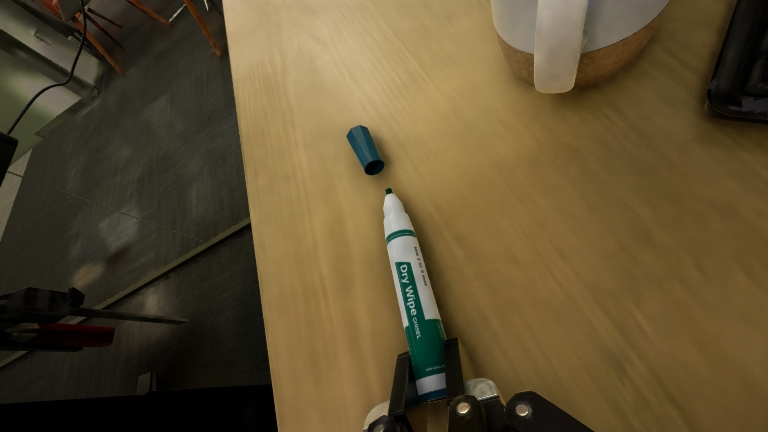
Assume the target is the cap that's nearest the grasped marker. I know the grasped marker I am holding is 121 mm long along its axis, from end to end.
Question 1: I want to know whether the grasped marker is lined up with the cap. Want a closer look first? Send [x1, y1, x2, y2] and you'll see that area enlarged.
[340, 150, 440, 250]
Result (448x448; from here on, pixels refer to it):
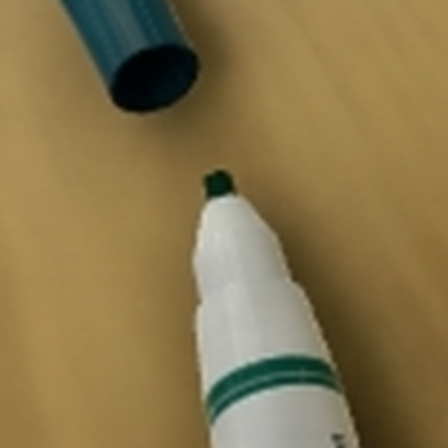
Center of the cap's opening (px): (154, 79)
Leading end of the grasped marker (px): (217, 171)
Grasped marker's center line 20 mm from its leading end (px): (246, 284)
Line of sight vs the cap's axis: 49°
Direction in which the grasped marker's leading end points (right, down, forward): [-0.19, -0.81, 0.55]
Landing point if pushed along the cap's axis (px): (172, 84)
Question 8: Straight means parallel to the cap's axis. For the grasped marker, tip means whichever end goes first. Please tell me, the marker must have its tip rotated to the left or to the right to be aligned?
To the left.
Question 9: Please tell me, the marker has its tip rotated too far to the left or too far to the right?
Too far to the right.
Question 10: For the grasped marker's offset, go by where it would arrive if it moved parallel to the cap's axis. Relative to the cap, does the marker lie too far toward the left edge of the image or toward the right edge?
It lies too far toward the right edge.
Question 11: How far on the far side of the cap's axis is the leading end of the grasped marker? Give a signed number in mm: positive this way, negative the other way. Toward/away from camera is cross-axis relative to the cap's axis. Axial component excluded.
+3
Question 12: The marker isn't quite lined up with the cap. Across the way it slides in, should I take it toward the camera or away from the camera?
toward
